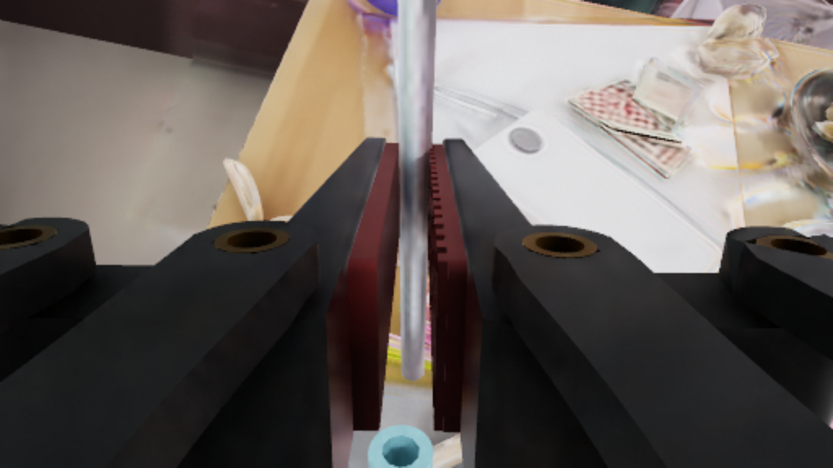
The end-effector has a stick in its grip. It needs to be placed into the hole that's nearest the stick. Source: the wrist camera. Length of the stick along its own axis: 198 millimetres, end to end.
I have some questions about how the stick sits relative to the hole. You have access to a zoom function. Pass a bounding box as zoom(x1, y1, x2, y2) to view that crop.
zoom(270, 188, 550, 468)
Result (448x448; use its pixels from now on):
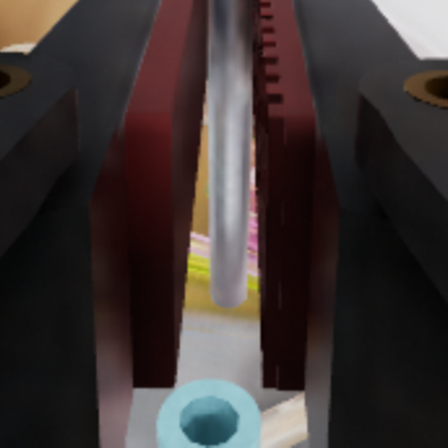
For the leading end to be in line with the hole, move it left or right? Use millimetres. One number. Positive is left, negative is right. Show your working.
Leading end at (228, 293), hole at (209, 420)
Gap along the axis ≈ 26.7 mm
Pushed straight in, it lands at (228, 389)
Its miss has a component of 19.4 px right
Scale that way ≈ 5.05 px/mm
Offset = 19.4 / 5.05 = 3.8 mm
So: 3.8
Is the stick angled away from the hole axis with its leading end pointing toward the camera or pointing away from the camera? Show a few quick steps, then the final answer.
If it were straight, the stick would be seen about 45° from end-on
It's seen about 36° from end-on
Its rear end leans 45 - 36 = 9° toward the camera, so its leading end points away from the camera
So: away
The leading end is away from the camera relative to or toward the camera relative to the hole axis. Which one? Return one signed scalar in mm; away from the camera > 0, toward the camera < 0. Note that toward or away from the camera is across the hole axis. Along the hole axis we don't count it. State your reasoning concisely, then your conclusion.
Leading end at (228, 293), hole at (209, 420)
Gap along the axis ≈ 26.7 mm
Pushed straight in, it lands at (228, 389)
Its miss has a component of 31.2 px away from the camera
Scale that way ≈ 4.22 px/mm
Offset = 31.2 / 4.22 = 7.4 mm
So: 7.4
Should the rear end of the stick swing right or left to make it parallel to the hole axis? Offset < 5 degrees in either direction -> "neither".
neither
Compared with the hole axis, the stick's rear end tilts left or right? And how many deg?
0 degrees
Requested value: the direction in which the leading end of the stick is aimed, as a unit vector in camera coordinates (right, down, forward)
[-0.01, 0.76, 0.64]
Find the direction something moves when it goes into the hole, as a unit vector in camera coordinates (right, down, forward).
[0.00, 0.85, 0.53]
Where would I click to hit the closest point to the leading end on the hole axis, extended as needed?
(207, 323)
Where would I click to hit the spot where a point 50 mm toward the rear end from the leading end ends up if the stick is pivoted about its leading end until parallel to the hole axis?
(228, 63)
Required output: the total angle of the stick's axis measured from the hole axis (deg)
8 degrees
